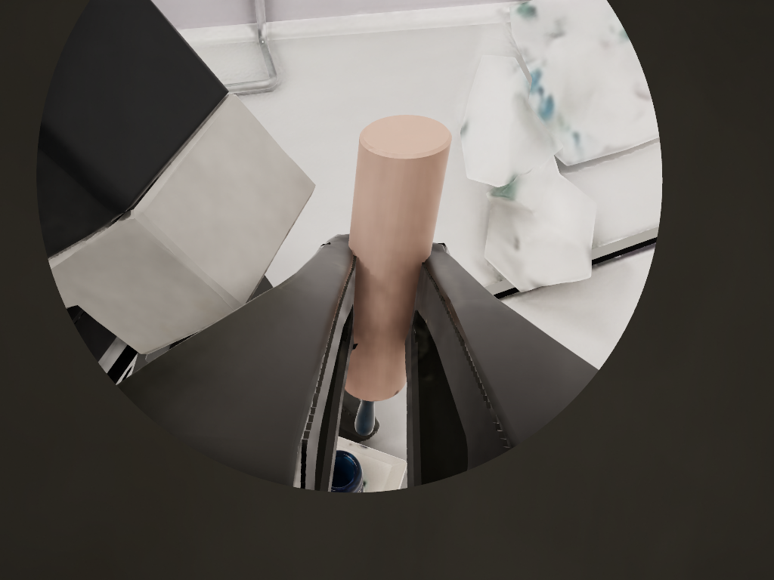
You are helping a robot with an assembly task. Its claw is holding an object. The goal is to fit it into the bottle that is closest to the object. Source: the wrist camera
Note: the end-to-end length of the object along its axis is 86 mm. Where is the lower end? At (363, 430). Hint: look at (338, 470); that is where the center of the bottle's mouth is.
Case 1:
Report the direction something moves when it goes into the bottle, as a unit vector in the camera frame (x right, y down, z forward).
[-0.09, 0.61, 0.78]

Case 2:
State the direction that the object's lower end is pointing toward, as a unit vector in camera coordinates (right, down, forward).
[-0.10, 0.67, 0.74]

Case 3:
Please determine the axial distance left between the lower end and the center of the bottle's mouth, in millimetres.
3.9 mm

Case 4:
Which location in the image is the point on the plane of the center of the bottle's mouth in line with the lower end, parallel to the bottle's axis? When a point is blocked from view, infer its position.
(362, 436)

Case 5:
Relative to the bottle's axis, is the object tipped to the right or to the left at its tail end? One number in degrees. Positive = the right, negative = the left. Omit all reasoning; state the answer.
0.1

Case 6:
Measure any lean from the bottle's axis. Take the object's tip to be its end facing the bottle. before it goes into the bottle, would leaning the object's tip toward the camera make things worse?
yes

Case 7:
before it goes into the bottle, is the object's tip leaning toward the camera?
yes

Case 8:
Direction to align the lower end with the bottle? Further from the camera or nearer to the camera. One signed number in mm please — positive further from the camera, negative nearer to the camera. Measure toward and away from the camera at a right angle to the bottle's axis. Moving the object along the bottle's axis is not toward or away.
-9.4

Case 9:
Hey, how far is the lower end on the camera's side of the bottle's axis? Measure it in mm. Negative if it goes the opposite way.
-9.4
